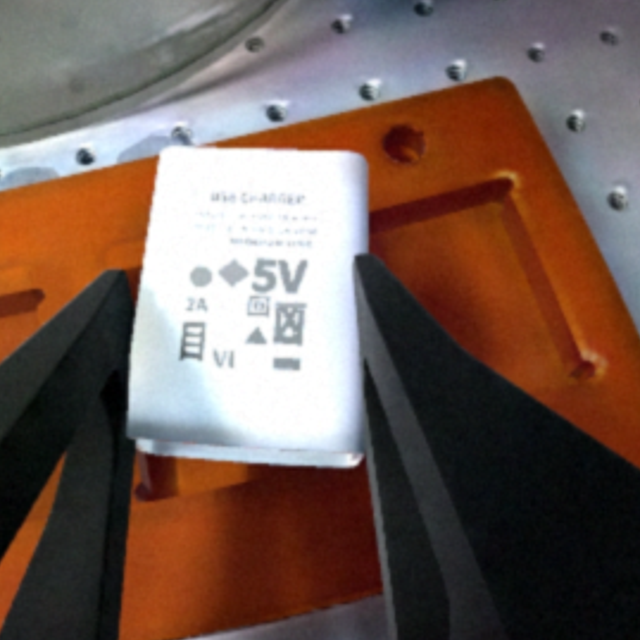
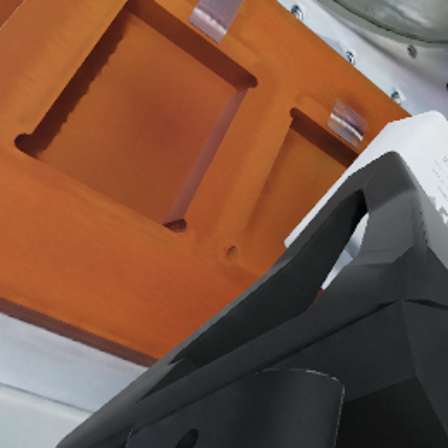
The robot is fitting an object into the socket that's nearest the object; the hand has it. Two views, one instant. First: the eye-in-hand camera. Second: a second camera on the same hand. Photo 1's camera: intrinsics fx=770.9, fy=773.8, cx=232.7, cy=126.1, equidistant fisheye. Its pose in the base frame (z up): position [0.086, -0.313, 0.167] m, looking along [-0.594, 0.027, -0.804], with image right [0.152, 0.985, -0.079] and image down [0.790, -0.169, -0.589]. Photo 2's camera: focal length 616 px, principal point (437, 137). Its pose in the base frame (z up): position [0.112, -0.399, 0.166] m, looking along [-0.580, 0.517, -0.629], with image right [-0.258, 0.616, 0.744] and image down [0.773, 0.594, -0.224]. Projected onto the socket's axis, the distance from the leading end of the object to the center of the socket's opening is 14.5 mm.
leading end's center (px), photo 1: (260, 328)
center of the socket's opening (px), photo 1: (214, 362)
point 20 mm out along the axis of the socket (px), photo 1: (202, 323)
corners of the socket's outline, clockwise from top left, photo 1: (97, 274), (283, 232), (348, 457), (135, 505)
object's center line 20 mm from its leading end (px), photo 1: (251, 293)
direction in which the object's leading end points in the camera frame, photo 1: [0.09, 0.49, 0.86]
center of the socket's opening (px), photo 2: (316, 210)
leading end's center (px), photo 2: (374, 222)
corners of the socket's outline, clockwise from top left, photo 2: (292, 103), (386, 174), (340, 320), (223, 259)
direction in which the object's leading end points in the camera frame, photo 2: [-0.69, 0.16, 0.70]
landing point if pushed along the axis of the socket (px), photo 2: (339, 229)
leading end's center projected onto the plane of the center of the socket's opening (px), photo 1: (263, 356)

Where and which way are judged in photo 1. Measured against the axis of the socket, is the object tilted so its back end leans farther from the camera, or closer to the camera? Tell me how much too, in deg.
closer, 6°

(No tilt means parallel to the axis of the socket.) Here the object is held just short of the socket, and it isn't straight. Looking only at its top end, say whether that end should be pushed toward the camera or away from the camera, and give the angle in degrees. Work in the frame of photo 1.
Away from the camera, 6°

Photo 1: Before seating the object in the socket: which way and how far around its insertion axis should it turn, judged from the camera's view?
counterclockwise 18°

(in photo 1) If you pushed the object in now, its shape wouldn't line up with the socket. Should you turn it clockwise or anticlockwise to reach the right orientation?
Turn it anticlockwise.

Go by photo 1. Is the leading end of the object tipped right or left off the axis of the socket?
right

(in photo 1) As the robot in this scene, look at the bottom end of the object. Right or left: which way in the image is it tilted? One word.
right

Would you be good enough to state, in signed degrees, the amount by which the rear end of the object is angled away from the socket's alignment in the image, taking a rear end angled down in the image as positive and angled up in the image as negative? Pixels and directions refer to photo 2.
+4°

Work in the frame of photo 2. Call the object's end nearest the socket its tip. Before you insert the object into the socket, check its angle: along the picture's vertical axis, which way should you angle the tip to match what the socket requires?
Down
